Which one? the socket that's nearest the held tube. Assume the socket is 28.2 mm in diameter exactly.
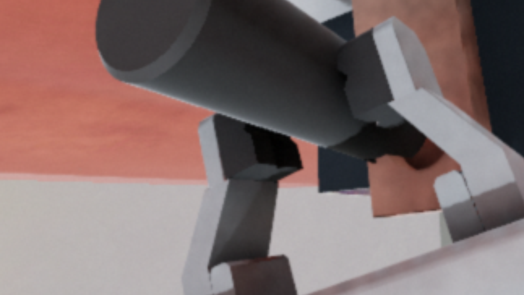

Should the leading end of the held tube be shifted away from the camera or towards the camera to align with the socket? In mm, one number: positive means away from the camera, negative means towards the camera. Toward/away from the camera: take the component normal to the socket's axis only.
8
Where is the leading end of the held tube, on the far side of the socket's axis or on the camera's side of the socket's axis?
Camera's side
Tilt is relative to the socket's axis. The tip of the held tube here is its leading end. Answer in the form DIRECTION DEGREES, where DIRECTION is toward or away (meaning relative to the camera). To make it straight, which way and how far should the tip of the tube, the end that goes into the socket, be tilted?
away 3
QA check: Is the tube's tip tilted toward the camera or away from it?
The tip is tilted 3° toward the camera.
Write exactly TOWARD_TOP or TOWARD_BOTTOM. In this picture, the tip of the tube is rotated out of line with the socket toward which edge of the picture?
TOWARD_BOTTOM
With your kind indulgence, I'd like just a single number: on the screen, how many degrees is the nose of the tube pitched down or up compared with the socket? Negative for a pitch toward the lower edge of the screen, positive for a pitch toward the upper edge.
-3°
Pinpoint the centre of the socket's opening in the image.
(415, 133)
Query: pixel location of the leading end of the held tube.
(390, 123)
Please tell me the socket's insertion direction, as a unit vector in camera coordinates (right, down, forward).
[0.43, 0.19, 0.88]
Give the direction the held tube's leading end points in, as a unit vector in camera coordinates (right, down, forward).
[0.46, 0.26, 0.85]
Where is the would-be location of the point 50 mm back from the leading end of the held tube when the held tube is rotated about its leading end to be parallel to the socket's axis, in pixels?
(299, 91)
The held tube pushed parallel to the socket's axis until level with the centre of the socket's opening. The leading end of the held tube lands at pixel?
(434, 139)
